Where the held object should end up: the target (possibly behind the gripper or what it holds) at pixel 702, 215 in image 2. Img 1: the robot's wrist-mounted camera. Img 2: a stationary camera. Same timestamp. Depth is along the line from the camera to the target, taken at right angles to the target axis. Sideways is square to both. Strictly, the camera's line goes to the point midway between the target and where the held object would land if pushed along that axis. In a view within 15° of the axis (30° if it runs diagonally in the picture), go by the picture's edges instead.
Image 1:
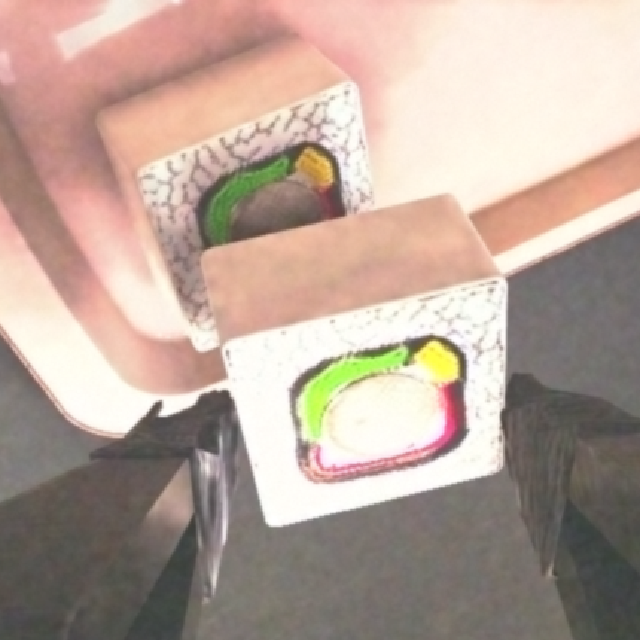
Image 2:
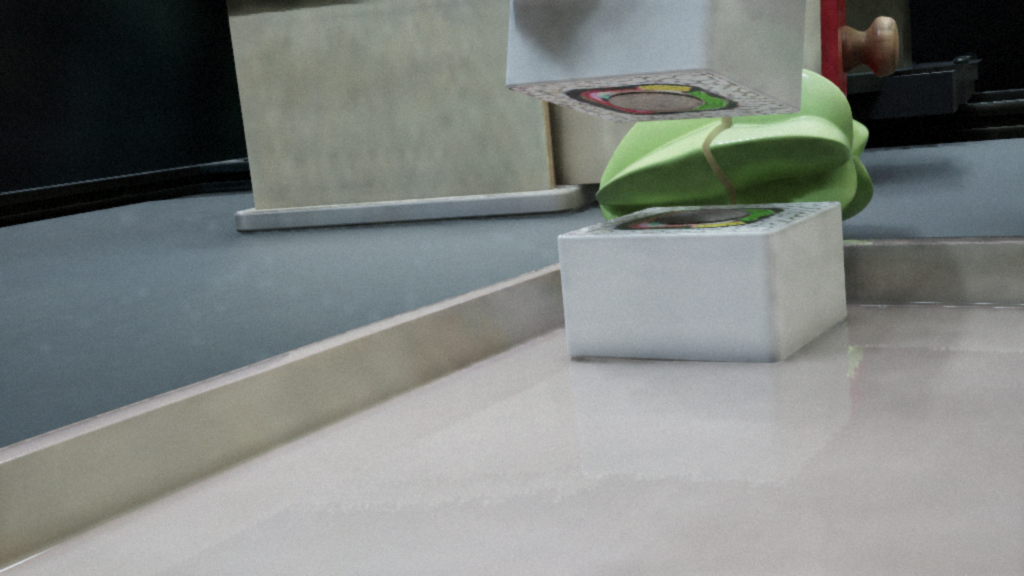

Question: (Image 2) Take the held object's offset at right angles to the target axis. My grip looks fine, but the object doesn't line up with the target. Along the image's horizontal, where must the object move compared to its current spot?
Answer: To the right of it.

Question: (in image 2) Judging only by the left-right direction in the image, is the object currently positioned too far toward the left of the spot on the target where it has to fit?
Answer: Yes

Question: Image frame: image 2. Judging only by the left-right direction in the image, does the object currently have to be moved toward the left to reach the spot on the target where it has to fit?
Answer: No

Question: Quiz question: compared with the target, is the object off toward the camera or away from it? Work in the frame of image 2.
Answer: Away from it

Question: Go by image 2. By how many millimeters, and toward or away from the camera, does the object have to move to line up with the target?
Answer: 1.6 mm toward the camera.

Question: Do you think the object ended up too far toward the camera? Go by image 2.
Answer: No

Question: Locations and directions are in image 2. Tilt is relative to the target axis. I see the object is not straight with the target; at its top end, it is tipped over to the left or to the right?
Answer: It is tipped to the right.

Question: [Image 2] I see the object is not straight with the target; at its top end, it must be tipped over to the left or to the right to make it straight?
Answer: It must be tipped to the left.

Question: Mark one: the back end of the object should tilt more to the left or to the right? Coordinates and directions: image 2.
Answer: left

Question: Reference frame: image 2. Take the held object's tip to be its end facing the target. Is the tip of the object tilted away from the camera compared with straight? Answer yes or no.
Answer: no
